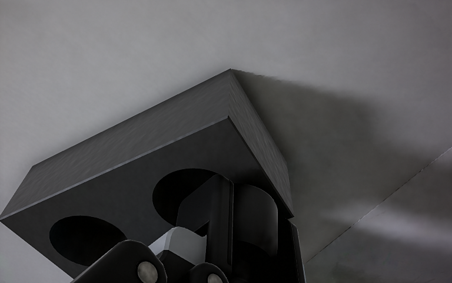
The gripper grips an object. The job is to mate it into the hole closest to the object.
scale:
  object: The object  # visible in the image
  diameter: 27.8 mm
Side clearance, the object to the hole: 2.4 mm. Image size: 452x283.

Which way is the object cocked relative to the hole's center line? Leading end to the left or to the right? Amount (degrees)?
right, 3.8°

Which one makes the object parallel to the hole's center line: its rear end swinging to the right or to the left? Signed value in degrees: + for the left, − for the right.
-3.8

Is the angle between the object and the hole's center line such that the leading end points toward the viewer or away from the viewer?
toward

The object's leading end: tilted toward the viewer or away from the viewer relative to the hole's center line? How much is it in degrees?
toward, 4.7°

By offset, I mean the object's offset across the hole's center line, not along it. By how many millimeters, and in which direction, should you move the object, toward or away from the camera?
1.3 mm away from the camera

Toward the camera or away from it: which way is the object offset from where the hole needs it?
Toward

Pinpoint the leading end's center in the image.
x=239, y=207

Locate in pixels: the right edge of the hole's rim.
x=240, y=204

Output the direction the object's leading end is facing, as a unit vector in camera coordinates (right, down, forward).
[0.10, -0.65, 0.75]

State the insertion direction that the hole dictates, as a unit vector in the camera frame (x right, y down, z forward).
[0.03, -0.60, 0.80]

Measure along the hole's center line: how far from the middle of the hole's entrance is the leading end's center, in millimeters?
2.8 mm

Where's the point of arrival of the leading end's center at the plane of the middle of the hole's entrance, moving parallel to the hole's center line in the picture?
x=239, y=202

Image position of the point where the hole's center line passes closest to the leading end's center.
x=195, y=207

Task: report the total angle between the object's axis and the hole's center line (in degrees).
6.1°
